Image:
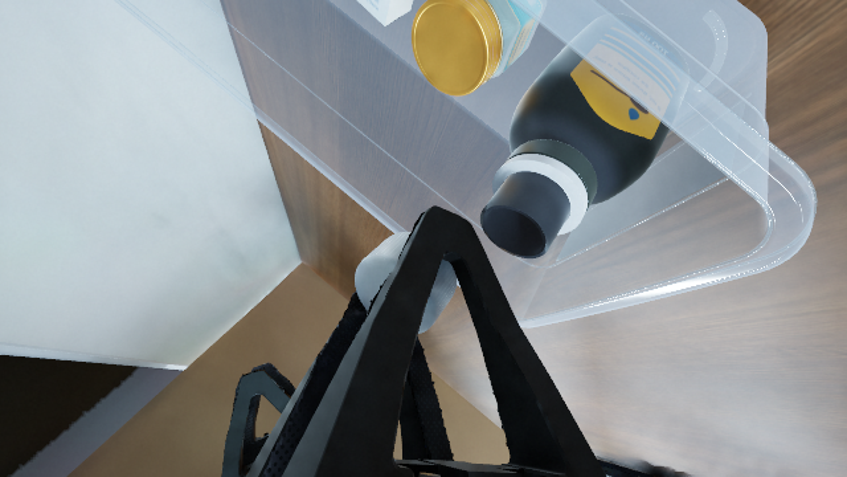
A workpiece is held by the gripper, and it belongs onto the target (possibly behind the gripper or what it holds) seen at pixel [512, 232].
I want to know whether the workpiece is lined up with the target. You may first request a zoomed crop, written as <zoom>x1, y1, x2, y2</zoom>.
<zoom>280, 90, 560, 370</zoom>
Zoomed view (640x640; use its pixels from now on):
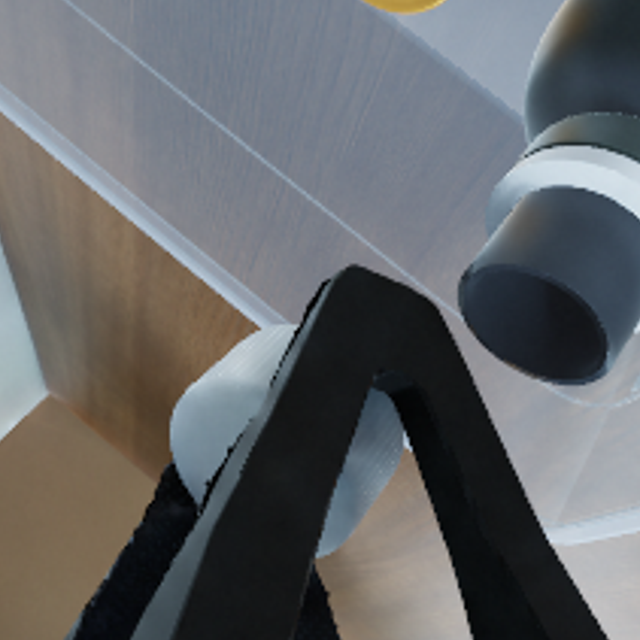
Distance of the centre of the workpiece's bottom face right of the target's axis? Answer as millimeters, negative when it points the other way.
-16.7
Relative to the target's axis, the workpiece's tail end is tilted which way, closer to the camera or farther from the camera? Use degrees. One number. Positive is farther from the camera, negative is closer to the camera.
-23
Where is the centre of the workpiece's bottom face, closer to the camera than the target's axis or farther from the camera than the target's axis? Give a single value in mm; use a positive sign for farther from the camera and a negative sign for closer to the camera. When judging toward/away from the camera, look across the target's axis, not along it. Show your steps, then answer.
Leading end at x=312, y=413, target at x=532, y=325
Gap along the axis ≈ 18.2 mm
Pushed straight on, it lands at x=379, y=332
Its miss has a component of 95.9 px farther from the camera
Scale that way ≈ 3.78 px/mm
Offset = 95.9 / 3.78 = 25.4 mm
Final answer: 25.4
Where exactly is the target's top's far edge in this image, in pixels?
x=497, y=359
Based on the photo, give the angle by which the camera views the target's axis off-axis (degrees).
53°
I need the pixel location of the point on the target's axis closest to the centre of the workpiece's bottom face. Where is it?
x=460, y=427
